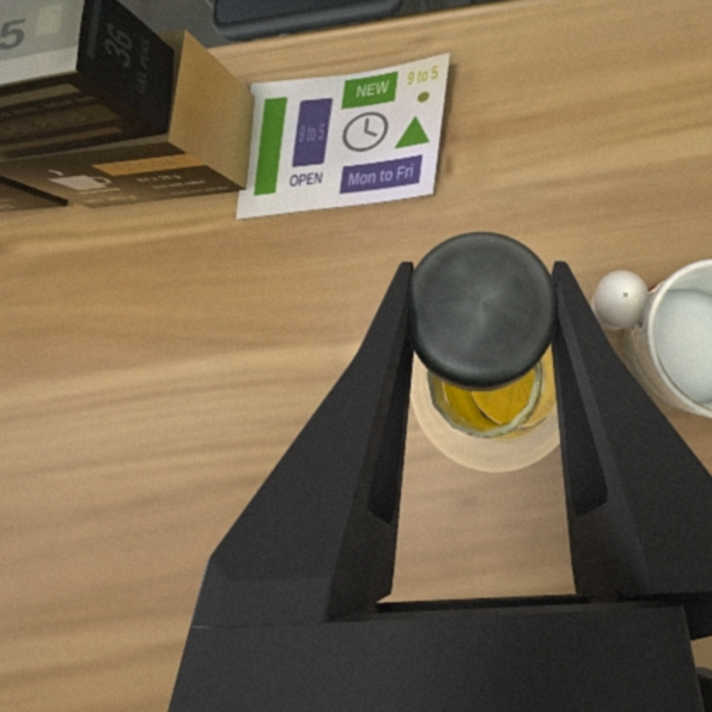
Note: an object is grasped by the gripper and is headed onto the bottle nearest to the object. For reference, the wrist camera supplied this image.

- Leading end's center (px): (480, 315)
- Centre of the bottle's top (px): (482, 374)
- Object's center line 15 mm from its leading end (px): (481, 303)
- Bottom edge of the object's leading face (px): (479, 392)
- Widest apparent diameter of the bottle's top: 119 px
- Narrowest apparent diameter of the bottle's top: 111 px

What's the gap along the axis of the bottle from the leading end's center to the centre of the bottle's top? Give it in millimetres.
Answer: Hard to tell when looking along the axis: probably 10 to 27 mm. A side view would help.
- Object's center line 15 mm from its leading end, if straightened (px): (473, 309)
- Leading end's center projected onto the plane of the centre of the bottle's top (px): (487, 321)

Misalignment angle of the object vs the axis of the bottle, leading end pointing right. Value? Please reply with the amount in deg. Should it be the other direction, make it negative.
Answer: -7

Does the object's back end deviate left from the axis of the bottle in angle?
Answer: No

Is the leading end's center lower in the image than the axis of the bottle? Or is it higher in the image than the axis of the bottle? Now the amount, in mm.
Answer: Higher, 16.3 mm

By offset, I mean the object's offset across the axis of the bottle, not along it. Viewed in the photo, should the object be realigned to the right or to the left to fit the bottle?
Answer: Left

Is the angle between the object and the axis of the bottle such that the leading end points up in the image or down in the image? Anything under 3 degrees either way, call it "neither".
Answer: Down
